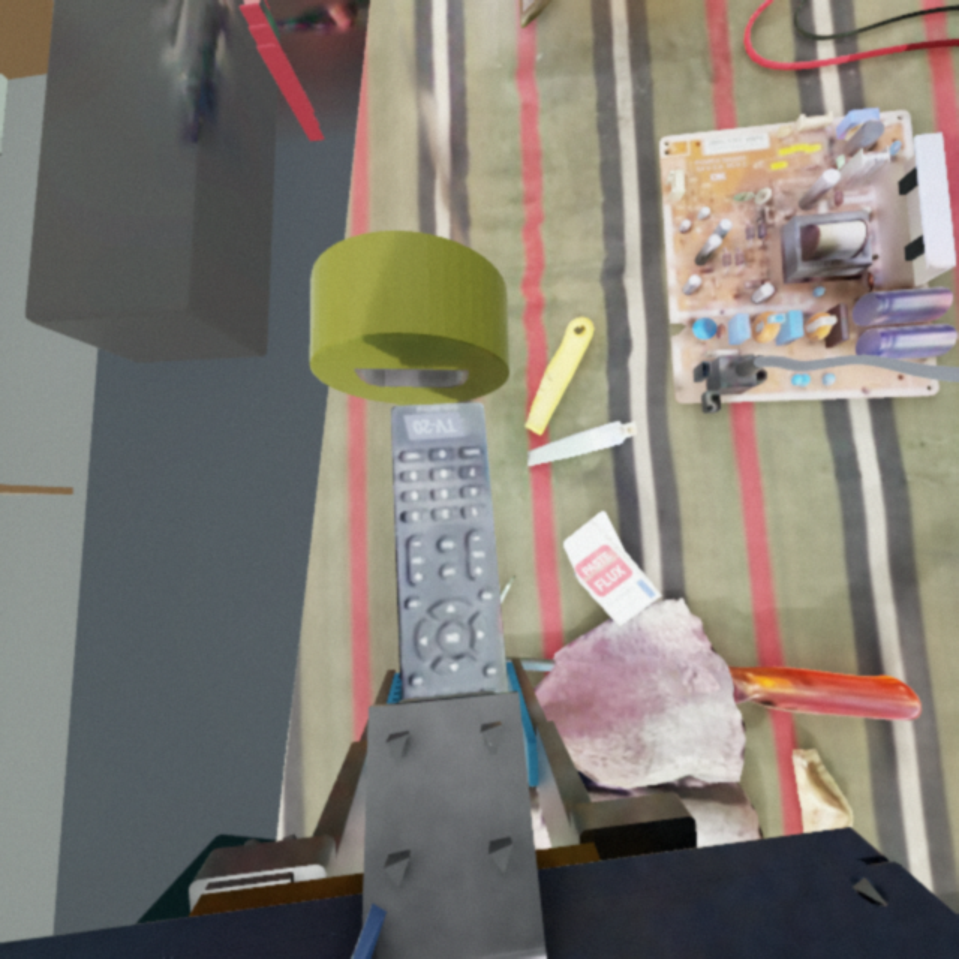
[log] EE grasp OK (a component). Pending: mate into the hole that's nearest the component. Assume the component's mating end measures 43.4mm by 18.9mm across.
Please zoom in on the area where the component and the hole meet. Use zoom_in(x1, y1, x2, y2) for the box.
zoom_in(240, 170, 820, 750)
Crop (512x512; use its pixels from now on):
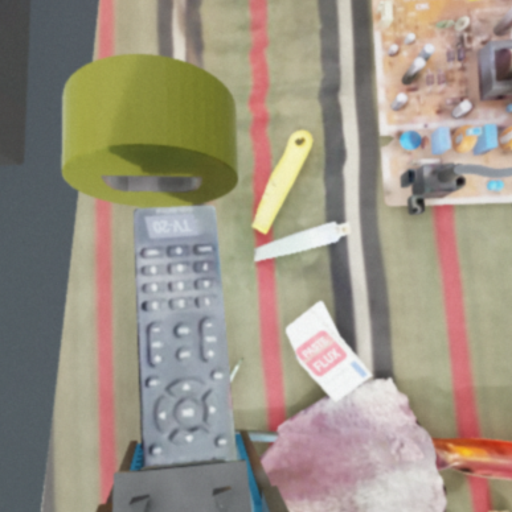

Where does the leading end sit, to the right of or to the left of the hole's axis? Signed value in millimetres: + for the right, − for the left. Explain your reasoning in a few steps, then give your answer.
Leading end at [174, 211], hole at [154, 184]
Gap along the axis ≈ 17.6 mm
Pushed straight in, it lands at [174, 180]
Its miss has a component of 20.4 px to the right
Scale that way ≈ 1.8 px/mm
Offset = 20.4 / 1.8 = 11.3 mm
=> 11.3

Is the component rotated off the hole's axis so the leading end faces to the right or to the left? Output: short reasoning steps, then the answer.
Leading end at [174, 211]
50 mm back along its center line: [180, 302]
If it were straight, that would be at [176, 302]
The difference has a component of 4.3 px to the right
At about 1.88 px/mm, that's 4.3 / 1.88 = 2.3 mm
Its back end leans asin(2.3 / 50) = 3° that way, so its leading end points to the left
=> Left

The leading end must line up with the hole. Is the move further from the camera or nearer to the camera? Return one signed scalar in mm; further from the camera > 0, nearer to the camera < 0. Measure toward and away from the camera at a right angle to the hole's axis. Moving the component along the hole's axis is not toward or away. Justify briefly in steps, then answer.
Leading end at [174, 211], hole at [154, 184]
Gap along the axis ≈ 17.6 mm
Pushed straight in, it lands at [174, 180]
Its miss has a component of 4.6 px nearer to the camera
Scale that way ≈ 0.63 px/mm
Offset = 4.6 / 0.63 = 7.3 mm
=> 7.3

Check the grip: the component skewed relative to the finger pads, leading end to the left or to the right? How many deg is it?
Left, 1°

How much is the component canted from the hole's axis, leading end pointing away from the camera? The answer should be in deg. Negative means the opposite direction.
3

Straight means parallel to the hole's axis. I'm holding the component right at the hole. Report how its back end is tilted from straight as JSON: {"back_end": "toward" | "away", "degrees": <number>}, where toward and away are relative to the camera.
{"back_end": "toward", "degrees": 3}

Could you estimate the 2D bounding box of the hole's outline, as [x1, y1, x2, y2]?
[107, 176, 196, 191]

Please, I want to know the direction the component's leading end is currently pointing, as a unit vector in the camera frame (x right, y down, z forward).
[-0.07, -0.99, 0.11]

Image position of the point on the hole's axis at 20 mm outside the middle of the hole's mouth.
[154, 218]

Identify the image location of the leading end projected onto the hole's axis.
[154, 214]
